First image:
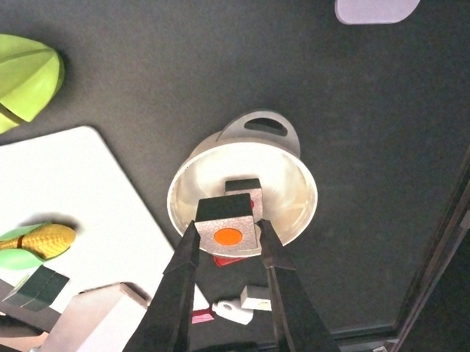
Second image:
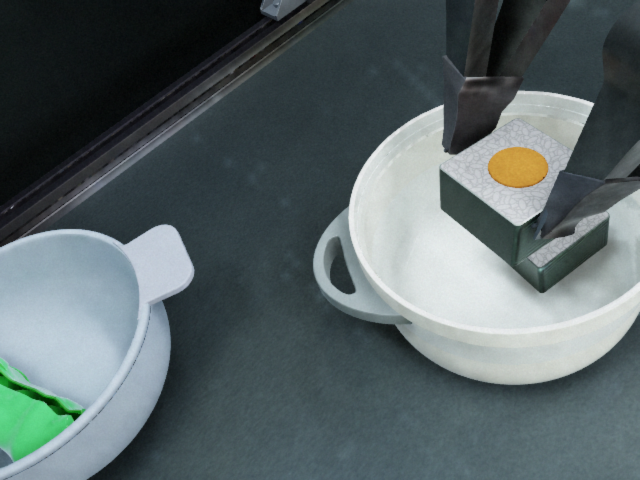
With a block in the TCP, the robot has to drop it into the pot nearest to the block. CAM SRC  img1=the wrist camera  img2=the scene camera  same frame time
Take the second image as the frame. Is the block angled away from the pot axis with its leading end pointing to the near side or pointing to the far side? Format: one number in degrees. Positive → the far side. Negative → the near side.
-3

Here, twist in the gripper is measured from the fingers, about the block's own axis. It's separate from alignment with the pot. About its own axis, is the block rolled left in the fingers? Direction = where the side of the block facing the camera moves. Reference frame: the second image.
no

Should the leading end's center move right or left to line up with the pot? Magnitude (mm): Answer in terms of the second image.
left, 3.6 mm

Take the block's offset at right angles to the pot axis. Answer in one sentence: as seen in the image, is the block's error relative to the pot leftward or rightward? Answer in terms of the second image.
Its error is rightward.

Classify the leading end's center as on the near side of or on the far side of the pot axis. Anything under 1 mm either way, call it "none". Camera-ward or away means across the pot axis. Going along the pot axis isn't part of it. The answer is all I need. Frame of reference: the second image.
near side

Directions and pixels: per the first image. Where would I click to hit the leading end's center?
[228, 212]

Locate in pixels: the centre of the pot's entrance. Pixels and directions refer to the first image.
[242, 212]

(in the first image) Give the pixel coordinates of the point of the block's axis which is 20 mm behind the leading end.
[228, 235]

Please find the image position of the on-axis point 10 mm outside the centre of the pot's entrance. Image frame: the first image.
[243, 221]

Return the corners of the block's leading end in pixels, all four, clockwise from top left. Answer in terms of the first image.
[198, 198], [250, 191], [254, 224], [210, 229]

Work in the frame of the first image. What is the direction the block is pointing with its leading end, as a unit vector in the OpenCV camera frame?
[-0.03, -0.61, 0.79]

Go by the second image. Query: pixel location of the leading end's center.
[513, 211]

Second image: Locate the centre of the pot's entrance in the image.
[502, 194]

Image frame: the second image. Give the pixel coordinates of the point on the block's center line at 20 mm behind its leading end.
[517, 170]

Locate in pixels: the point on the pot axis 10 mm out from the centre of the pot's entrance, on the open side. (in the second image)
[501, 175]

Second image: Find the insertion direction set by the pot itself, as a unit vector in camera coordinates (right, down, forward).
[0.25, 0.60, 0.76]

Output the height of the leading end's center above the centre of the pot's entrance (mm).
3.3 mm

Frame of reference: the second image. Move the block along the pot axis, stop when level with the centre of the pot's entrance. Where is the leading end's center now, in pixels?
[513, 217]

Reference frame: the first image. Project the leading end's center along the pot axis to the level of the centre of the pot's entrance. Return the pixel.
[228, 209]

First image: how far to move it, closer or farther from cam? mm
farther, 3.8 mm

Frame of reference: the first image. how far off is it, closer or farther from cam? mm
closer, 3.8 mm
